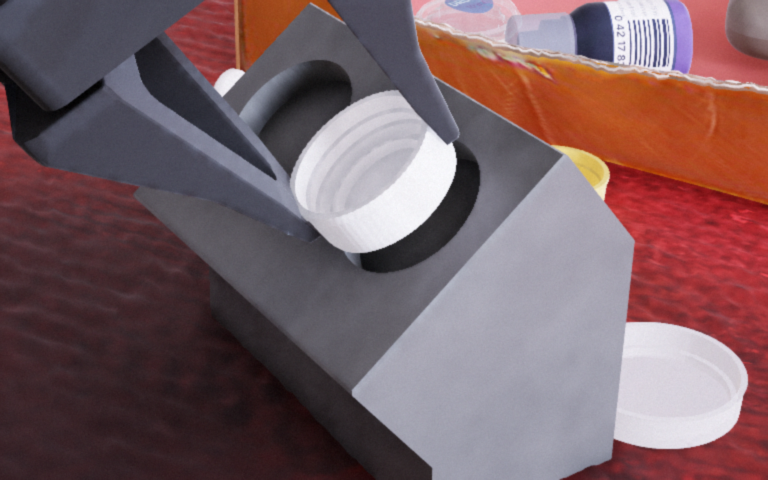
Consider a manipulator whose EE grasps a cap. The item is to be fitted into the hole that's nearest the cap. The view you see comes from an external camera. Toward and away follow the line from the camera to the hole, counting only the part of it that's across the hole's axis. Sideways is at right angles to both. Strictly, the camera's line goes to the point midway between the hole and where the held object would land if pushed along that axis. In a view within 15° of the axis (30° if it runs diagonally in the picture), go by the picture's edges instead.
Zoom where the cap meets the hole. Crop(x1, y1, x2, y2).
crop(220, 80, 510, 370)
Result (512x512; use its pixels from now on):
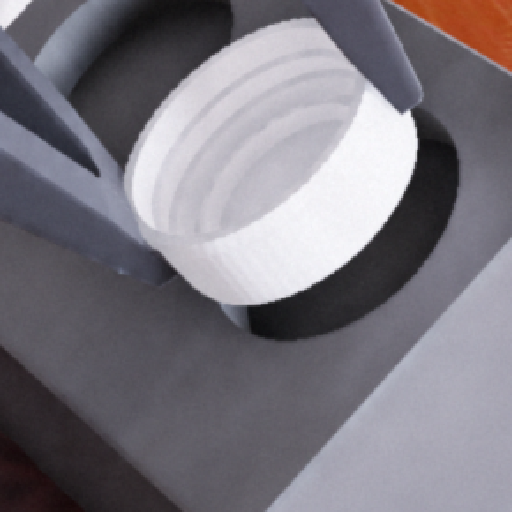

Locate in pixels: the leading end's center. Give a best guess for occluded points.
(305, 201)

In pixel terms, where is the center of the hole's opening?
(332, 218)

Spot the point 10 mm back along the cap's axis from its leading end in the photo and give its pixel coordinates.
(259, 149)

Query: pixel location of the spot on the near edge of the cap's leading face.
(360, 260)

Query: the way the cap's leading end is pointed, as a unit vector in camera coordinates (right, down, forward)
[0.55, 0.61, 0.58]

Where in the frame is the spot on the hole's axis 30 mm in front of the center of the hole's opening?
(197, 71)

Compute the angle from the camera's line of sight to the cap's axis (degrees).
56 degrees

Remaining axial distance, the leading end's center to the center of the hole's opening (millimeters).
2.8 mm

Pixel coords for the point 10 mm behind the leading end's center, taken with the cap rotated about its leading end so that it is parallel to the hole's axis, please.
(261, 154)

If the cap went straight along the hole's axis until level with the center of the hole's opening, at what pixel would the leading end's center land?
(317, 214)

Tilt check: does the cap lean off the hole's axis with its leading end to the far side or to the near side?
Near side

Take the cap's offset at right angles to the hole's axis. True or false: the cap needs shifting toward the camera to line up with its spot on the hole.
True

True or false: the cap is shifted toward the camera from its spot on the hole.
False
